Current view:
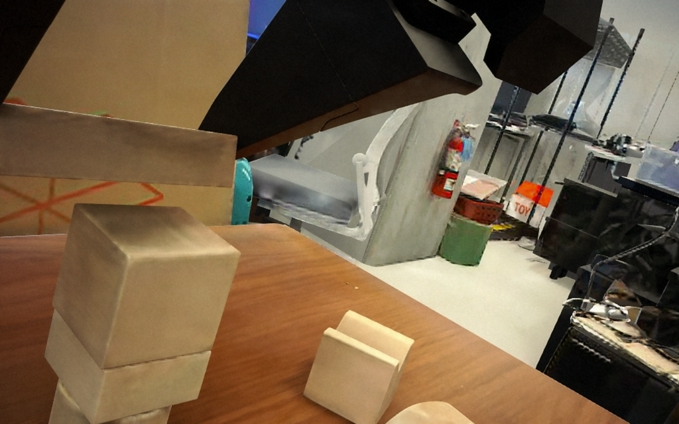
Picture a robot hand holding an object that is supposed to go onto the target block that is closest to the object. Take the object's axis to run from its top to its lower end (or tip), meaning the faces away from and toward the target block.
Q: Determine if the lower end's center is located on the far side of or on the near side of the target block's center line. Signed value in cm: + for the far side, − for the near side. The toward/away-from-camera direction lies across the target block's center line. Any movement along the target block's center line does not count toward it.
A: 1.3
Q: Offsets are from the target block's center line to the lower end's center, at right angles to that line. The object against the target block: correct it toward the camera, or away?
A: toward the camera
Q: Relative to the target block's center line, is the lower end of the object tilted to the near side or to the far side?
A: near side
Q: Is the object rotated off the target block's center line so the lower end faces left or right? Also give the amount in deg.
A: 7° right
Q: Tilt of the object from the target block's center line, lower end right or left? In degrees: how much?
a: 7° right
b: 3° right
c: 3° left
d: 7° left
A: a
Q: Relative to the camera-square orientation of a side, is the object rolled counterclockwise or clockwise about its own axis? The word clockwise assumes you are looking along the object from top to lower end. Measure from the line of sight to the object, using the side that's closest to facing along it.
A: counterclockwise
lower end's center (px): [101, 174]
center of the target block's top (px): [158, 227]
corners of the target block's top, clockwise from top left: [70, 202], [180, 205], [244, 252], [130, 257]
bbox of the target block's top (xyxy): [70, 202, 244, 257]
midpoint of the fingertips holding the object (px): [94, 144]
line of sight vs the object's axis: 85°
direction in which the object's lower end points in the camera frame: [-0.14, 0.98, 0.11]
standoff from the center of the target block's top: 0.6 cm
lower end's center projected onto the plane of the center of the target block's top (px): [96, 195]
